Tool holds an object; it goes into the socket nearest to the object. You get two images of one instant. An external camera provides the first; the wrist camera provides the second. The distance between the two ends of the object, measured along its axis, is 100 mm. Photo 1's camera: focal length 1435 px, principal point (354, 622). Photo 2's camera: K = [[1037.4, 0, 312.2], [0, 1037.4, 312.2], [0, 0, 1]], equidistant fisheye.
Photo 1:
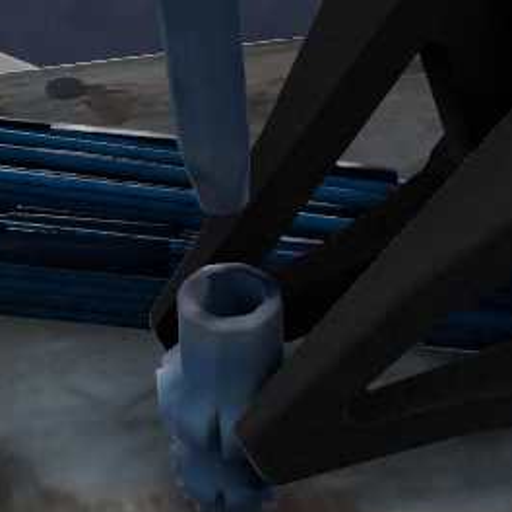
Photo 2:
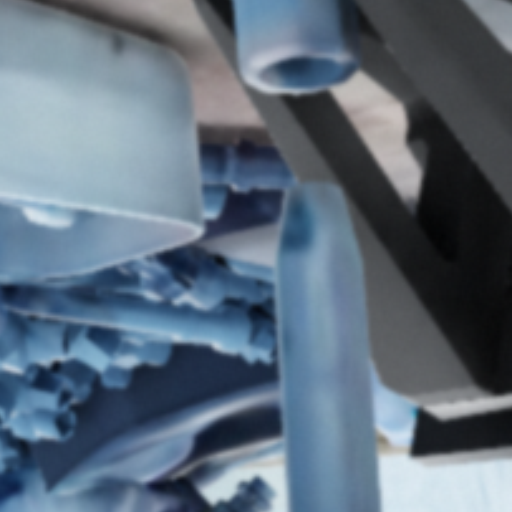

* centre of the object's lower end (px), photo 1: (223, 199)
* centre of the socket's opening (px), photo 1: (229, 293)
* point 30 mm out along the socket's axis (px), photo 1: (224, 102)
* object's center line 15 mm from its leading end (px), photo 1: (212, 98)
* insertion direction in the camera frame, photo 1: [-0.05, 0.63, 0.78]
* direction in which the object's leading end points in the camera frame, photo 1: [0.02, 0.62, 0.78]
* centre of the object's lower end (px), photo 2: (312, 191)
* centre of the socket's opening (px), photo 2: (301, 72)
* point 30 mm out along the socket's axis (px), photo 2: (324, 311)
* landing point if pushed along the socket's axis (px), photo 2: (300, 71)
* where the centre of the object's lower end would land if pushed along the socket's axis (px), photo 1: (226, 293)
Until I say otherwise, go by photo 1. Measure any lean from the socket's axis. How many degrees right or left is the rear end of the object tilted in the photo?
4° left.
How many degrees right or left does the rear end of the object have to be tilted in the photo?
4° right.
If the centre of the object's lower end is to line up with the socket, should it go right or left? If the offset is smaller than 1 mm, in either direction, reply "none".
none
